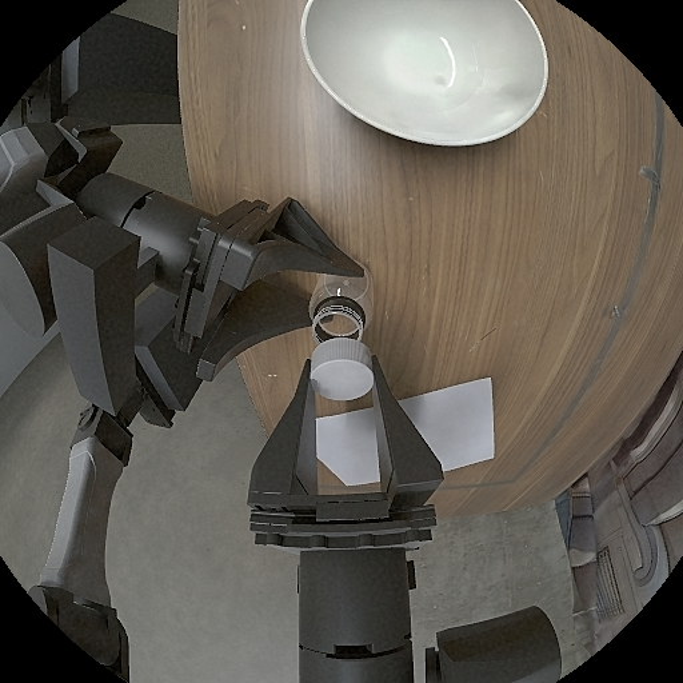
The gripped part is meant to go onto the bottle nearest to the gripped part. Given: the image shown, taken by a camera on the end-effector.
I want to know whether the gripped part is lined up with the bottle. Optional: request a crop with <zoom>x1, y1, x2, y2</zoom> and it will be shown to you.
<zoom>260, 290, 400, 430</zoom>
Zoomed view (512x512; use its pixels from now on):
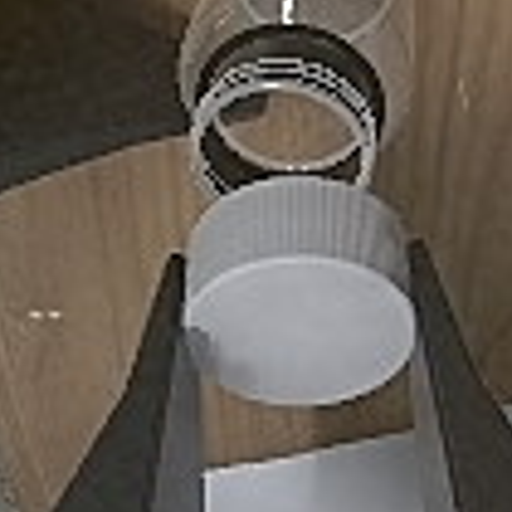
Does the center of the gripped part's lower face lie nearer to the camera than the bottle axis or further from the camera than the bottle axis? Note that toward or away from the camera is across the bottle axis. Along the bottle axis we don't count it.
further
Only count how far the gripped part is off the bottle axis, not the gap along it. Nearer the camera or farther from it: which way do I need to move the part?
Nearer the camera.
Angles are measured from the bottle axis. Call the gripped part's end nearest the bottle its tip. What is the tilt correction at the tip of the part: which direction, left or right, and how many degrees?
Right, 7°
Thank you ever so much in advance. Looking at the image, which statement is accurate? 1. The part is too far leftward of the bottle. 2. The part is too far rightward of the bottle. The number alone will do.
2
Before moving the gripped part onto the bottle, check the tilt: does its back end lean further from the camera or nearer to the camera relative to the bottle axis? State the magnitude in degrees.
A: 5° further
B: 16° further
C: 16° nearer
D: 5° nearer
A
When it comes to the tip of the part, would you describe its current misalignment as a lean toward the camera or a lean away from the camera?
Toward
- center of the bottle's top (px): (279,161)
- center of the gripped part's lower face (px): (293,253)
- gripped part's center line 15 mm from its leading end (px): (294,322)
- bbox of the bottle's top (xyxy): [187, 80, 372, 232]
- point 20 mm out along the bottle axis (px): (265,233)
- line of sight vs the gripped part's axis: 46°
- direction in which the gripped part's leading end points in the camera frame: [-0.01, -0.68, 0.74]
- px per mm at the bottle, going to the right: 5.7
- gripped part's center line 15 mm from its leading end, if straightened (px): (284,316)
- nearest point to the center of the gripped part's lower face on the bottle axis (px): (267,222)
